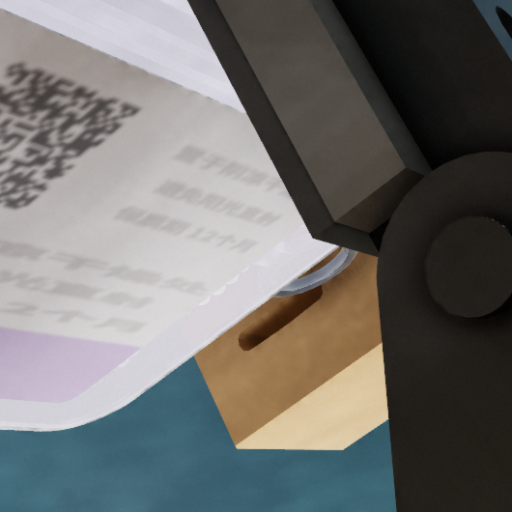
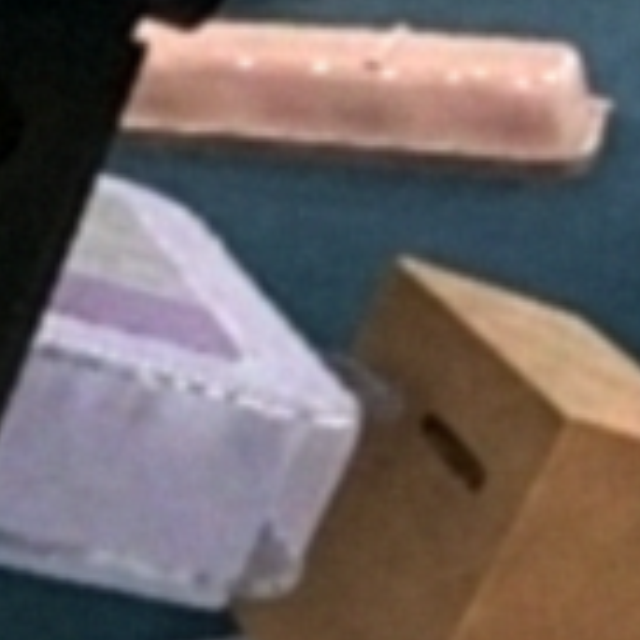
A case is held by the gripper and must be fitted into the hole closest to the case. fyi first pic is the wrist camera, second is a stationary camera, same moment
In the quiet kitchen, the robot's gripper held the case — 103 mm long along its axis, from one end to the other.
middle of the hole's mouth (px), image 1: [279, 316]
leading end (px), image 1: [336, 270]
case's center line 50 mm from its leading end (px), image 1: [42, 189]
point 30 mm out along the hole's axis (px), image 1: [122, 288]
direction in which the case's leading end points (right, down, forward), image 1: [0.51, 0.17, 0.84]
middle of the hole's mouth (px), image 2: [452, 450]
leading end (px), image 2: [396, 396]
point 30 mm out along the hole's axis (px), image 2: [175, 373]
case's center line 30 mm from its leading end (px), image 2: [125, 321]
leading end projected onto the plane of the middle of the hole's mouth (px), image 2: [410, 400]
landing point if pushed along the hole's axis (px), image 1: [343, 272]
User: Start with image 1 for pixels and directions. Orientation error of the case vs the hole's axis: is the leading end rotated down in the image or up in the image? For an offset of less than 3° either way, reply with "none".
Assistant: none
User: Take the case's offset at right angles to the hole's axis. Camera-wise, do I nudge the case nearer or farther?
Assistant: farther
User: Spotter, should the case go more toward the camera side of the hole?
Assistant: No
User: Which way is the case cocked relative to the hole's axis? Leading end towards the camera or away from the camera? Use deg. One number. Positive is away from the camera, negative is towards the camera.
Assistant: -0.4
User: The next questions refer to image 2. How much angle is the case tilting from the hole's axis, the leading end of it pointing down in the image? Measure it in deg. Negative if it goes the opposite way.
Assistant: -0.7
